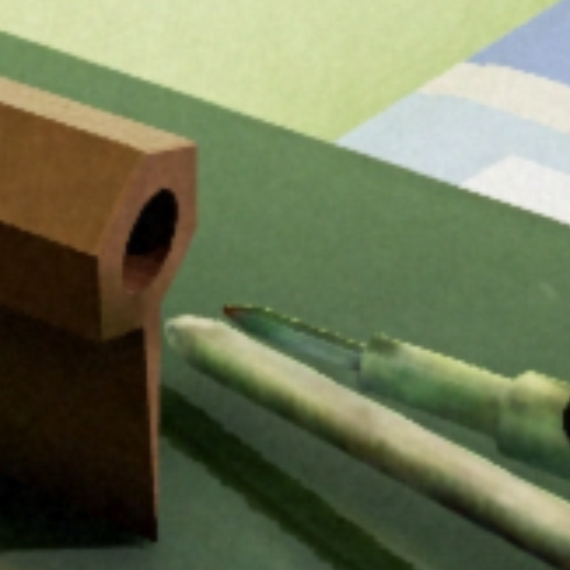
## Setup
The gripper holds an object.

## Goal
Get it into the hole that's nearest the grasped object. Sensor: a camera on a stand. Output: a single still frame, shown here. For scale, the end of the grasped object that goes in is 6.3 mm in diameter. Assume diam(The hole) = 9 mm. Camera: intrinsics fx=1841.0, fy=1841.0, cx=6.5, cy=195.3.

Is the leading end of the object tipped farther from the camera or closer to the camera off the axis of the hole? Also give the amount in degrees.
1° farther
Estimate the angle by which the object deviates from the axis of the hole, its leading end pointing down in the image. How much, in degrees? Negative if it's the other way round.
1
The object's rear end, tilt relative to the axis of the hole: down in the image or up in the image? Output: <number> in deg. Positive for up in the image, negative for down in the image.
1
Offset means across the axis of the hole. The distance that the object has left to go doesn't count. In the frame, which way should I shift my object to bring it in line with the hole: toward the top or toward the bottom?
top
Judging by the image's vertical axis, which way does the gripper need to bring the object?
Up
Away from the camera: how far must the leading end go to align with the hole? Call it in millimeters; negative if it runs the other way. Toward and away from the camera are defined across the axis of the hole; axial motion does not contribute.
4
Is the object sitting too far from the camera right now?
No
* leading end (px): (225, 309)
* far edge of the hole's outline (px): (169, 249)
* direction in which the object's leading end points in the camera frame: [-0.83, -0.29, 0.48]
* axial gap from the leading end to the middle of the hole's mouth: 10 mm
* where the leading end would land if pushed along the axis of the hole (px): (118, 269)
